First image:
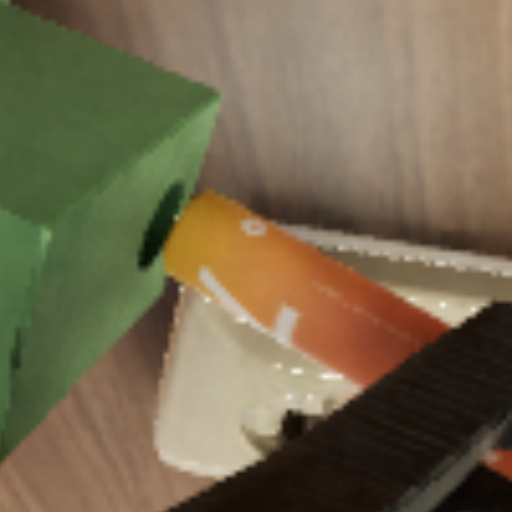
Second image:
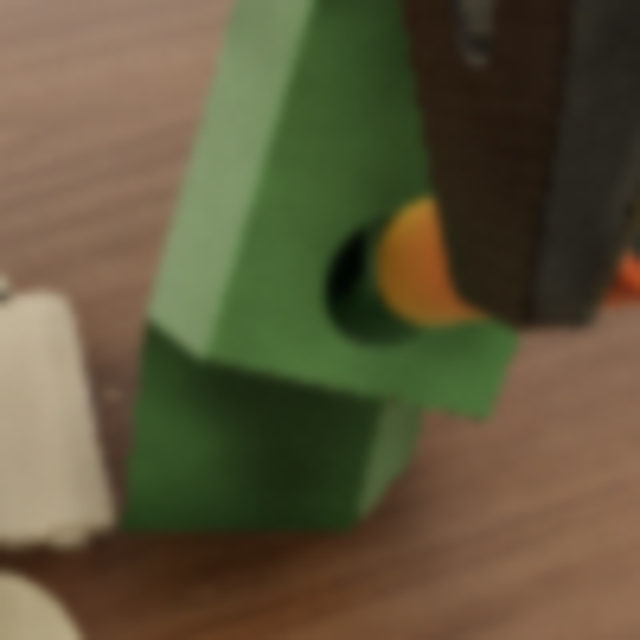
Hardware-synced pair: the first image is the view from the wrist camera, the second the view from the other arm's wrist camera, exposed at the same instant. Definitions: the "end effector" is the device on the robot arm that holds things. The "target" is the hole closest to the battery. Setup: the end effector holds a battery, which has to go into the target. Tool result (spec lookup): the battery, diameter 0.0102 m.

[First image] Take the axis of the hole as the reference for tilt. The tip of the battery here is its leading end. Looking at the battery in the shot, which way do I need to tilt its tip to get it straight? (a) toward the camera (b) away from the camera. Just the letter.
a
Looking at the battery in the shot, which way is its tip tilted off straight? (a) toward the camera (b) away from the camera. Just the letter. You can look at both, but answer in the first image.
b
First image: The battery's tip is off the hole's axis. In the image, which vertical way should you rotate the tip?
Down
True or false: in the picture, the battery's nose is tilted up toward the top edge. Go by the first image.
True
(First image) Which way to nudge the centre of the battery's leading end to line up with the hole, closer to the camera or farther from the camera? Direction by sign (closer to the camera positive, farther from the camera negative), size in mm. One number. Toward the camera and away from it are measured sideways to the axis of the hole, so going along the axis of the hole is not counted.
-3
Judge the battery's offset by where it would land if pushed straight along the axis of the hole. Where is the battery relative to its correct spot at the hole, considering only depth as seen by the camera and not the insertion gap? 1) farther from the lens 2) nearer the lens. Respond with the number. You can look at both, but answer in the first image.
2
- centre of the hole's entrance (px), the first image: (161, 225)
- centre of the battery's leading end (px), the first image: (187, 230)
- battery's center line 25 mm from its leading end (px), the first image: (388, 347)
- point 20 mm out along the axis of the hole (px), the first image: (327, 298)
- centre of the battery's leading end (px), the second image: (434, 262)
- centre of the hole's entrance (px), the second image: (387, 283)
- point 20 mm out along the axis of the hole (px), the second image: (466, 313)
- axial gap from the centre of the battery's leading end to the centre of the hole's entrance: 4 mm
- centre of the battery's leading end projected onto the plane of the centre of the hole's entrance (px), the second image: (420, 257)
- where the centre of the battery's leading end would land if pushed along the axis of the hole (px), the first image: (157, 217)
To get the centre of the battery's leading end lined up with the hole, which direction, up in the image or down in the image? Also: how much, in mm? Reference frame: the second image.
down, 3 mm
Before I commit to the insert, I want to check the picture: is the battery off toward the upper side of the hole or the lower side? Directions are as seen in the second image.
It's off toward the upper side in the picture.
